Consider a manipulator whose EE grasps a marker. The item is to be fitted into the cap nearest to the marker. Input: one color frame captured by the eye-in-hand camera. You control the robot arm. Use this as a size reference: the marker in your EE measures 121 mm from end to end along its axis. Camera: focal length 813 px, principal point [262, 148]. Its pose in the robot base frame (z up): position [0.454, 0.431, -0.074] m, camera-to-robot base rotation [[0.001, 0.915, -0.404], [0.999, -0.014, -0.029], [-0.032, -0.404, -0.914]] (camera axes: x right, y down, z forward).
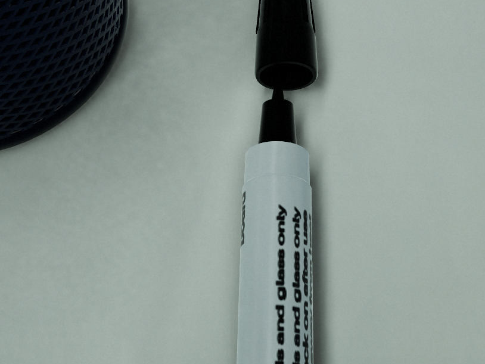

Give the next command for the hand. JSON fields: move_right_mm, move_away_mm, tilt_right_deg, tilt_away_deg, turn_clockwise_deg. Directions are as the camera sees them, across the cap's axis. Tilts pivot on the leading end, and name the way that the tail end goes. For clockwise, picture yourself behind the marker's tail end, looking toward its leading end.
{"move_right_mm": 2.1, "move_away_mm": -2.3, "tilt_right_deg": 1, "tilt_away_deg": 4, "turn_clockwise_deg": 0}
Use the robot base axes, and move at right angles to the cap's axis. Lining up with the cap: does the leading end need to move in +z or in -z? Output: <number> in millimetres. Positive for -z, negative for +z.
-2
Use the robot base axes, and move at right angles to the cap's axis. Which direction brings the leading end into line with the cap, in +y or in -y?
+y
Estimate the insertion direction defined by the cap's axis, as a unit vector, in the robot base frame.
[-1.00, 0.00, 0.00]
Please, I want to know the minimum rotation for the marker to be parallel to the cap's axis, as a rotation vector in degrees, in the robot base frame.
[0, 4, 1]
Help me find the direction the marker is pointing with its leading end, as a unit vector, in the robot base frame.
[-1.00, 0.02, -0.06]
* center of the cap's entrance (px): [286, 76]
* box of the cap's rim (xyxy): [259, 63, 312, 89]
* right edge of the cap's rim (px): [312, 76]
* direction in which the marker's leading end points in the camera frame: [0.02, -0.89, 0.46]
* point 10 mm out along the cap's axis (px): [286, 111]
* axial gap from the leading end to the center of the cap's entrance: 2 mm
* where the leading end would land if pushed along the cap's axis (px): [277, 81]
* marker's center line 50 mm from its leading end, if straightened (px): [279, 277]
